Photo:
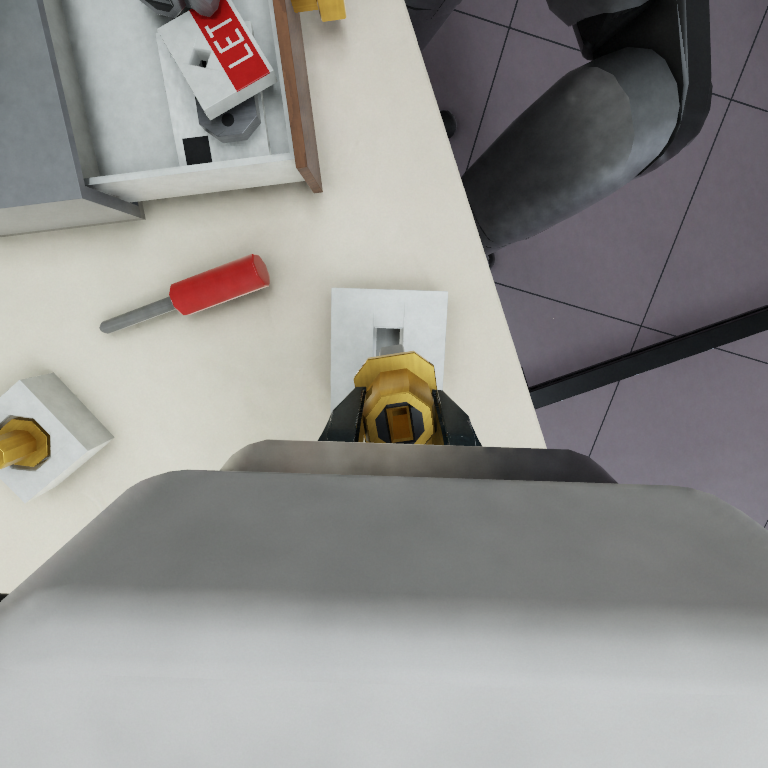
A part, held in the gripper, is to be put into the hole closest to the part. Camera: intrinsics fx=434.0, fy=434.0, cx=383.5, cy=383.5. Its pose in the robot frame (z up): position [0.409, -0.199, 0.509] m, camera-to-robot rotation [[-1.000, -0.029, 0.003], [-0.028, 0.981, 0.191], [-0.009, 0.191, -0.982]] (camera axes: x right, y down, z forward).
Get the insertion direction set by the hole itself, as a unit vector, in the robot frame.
[0.00, 0.00, -1.00]

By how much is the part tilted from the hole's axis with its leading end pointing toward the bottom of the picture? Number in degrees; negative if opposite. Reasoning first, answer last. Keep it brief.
Leading end at [395, 375]
50 mm back along its center line: [399, 416]
If it were straight, that would be at [398, 402]
The difference has a component of 14.2 px toward the bottom of the picture
At about 3.12 px/mm, that's 14.2 / 3.12 = 4.6 mm
Its rear end leans asin(4.6 / 50) = 5° that way, so its leading end points toward the top of the picture
Answer: -5

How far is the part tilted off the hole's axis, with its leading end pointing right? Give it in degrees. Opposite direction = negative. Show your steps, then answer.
Leading end at [395, 375]
50 mm back along its center line: [399, 416]
If it were straight, that would be at [398, 402]
The difference has a component of 0.5 px right
At about 3.22 px/mm, that's 0.5 / 3.22 = 0.2 mm
Its rear end leans asin(0.2 / 50) = 0° that way
Answer: 0

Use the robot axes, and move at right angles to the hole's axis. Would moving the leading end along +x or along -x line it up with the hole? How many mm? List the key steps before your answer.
Move right ≈ -3.6 mm, along [-1.00, -0.03, 0.00]
Move toward the bottom of the picture ≈ -3.2 mm, along [-0.03, 1.00, 0.00]
x: -3.6 × -1.0 + -3.2 × -0.03 = 3.7 mm
Answer: +x, 3.7 mm

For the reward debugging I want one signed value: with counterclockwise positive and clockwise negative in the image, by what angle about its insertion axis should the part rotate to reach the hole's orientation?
-11°

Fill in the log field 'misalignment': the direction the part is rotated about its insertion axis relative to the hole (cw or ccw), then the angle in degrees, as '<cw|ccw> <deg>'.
ccw 11

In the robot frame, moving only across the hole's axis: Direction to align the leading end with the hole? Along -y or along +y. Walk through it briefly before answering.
Move right ≈ -3.6 mm, along [-1.00, -0.03, 0.00]
Move toward the bottom of the picture ≈ -3.2 mm, along [-0.03, 1.00, 0.00]
y: -3.6 × -0.03 + -3.2 × 1.0 = -3.1 mm
Answer: -y

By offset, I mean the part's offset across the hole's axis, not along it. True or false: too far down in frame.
True

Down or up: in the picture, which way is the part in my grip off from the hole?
down

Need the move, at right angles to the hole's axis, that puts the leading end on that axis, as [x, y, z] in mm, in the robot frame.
[3.7, -3.1, 0.0]

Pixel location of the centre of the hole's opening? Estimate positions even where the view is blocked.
[387, 357]

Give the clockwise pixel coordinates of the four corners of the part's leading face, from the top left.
[379, 347], [403, 343], [412, 402], [389, 405]

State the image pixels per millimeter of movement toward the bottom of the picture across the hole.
2.0

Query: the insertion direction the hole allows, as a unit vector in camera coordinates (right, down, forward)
[0.01, -0.19, 0.98]

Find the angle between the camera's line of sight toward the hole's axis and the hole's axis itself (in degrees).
8°

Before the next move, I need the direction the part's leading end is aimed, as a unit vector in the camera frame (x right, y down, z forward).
[0.01, -0.28, 0.96]

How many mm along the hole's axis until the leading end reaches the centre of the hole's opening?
Hard to tell when looking along the axis: probably 12 to 35 mm. A look from the side would settle it.

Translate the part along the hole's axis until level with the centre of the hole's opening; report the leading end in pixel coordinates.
[394, 364]

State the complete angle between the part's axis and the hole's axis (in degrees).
5°
